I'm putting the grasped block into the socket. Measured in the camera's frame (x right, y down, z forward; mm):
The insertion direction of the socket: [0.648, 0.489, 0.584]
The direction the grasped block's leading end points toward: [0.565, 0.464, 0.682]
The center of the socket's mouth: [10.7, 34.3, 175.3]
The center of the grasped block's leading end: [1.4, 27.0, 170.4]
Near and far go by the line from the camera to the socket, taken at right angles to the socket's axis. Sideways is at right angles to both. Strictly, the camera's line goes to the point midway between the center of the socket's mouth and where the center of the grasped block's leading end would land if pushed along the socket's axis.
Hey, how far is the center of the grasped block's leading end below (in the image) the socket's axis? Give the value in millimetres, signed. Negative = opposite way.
-1
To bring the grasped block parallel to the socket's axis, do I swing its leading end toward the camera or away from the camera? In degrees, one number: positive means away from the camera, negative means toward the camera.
-7
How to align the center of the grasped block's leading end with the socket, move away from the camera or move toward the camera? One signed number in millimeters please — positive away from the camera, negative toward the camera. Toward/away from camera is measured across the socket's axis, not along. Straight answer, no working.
-3
